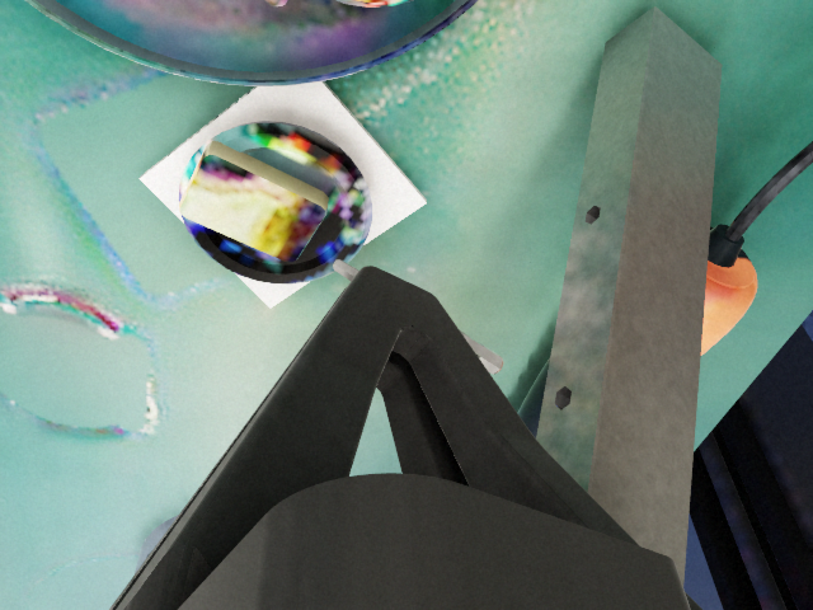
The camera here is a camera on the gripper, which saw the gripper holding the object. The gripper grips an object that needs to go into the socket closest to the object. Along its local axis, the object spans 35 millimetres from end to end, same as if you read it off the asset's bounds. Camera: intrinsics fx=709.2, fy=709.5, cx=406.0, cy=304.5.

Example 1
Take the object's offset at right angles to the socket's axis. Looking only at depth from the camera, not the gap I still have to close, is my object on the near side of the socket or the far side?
It's on the near side.

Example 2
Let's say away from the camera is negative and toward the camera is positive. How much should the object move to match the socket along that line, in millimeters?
-2.4 mm

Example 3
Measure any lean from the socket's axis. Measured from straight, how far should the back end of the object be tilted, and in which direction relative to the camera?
7°, toward the camera

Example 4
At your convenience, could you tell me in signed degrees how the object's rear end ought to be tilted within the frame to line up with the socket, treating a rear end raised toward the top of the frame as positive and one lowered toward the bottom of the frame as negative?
-4°

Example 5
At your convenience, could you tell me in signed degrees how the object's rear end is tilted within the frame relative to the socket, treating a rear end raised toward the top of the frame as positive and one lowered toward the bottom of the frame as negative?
+4°
